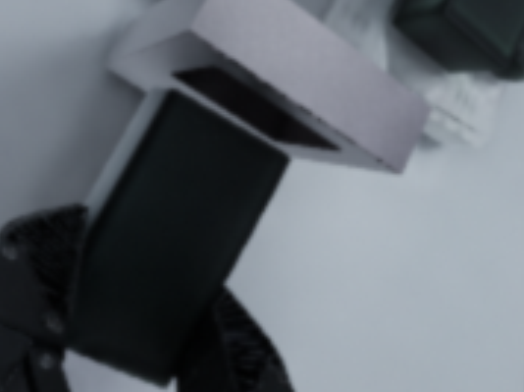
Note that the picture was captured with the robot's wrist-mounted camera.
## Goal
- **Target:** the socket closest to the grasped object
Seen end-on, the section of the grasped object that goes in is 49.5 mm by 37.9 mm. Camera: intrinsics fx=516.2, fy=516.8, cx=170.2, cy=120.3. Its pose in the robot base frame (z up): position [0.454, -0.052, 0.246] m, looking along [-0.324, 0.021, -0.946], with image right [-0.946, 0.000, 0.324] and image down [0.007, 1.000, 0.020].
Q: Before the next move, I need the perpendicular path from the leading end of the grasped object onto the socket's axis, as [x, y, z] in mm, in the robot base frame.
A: [-6.2, 3.6, 6.4]
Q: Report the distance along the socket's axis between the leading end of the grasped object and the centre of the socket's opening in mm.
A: 7.1 mm
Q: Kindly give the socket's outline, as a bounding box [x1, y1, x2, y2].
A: [168, 64, 346, 152]
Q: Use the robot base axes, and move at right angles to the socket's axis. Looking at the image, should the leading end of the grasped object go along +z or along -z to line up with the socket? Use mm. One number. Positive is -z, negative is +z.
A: -6.4
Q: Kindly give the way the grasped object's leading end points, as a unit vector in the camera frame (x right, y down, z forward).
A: [0.49, -0.87, 0.04]
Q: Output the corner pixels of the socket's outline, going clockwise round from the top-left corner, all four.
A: [168, 73], [214, 64], [346, 152], [277, 143]
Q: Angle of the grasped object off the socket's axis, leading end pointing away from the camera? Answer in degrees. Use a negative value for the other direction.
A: -6
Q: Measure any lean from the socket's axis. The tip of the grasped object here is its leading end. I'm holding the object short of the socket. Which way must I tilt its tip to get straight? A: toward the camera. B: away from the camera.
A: B
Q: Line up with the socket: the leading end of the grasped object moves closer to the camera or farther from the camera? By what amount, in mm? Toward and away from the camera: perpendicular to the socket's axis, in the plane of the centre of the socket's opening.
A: Can't tell exactly from this view: probably between 15.0 mm closer and 4.0 mm farther. A closer look or another angle would help.
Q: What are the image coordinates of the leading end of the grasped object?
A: [218, 117]
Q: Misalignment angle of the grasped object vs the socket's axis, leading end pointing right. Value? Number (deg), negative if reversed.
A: 1
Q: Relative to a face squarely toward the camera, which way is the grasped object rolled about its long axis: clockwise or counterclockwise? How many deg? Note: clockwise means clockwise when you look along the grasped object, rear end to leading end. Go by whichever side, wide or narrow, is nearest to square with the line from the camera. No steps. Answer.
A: 16° clockwise
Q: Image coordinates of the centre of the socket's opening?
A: [251, 110]
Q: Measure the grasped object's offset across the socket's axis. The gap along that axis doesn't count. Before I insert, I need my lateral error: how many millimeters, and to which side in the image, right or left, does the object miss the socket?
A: 9.2 mm, left
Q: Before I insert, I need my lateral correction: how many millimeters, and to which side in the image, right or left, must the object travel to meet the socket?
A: 9.2 mm, right
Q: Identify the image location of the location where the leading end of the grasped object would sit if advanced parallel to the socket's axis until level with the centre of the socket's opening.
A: [227, 100]
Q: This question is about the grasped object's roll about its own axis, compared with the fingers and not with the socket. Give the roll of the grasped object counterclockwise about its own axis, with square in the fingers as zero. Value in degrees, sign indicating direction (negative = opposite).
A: 1
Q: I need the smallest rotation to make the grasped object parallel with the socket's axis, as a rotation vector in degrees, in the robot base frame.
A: [5, -3, -2]
